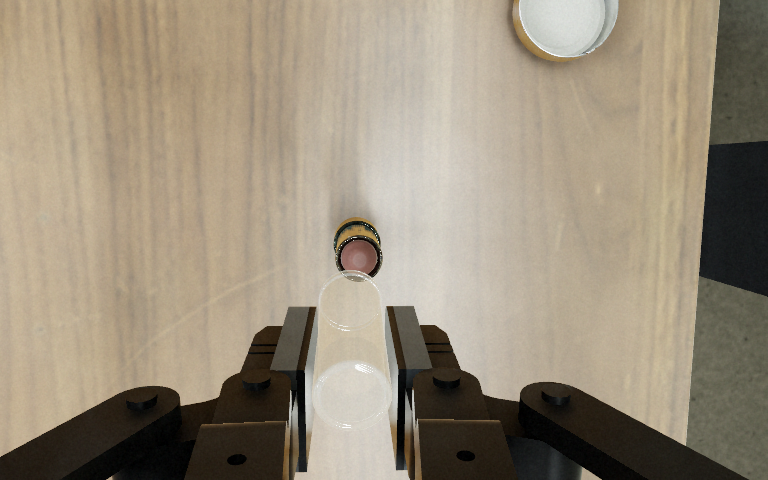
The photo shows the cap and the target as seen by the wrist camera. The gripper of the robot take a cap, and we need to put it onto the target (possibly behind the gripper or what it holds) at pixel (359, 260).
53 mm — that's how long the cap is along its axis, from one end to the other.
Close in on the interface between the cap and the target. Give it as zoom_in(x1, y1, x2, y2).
zoom_in(280, 180, 430, 330)
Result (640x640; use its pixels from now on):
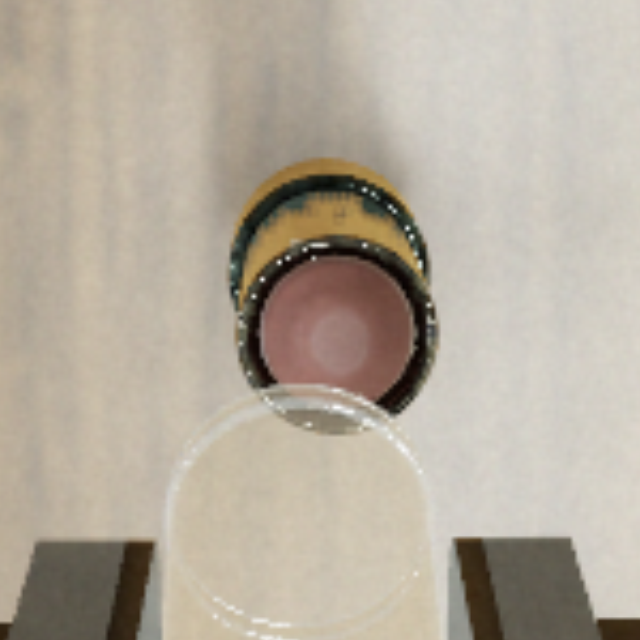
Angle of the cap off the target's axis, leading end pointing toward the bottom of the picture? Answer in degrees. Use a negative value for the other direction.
-12
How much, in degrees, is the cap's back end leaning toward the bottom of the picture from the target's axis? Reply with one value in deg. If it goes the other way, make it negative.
+12
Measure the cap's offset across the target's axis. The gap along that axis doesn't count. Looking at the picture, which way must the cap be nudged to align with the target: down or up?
Up
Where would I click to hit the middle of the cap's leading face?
(300, 506)
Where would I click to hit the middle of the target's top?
(338, 341)
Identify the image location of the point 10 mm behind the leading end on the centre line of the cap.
(301, 568)
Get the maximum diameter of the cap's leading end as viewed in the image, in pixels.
266 px
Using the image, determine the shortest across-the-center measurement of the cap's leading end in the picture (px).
243 px
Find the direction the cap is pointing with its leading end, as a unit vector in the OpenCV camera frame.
[-0.06, -0.31, 0.95]
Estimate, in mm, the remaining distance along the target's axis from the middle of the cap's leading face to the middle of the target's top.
Hard to tell from nearly end-on: about 0 to 20 mm. A side view would help.
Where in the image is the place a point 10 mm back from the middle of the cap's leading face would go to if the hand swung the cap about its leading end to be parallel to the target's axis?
(300, 537)
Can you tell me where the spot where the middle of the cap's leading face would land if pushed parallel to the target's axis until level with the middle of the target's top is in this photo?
(299, 467)
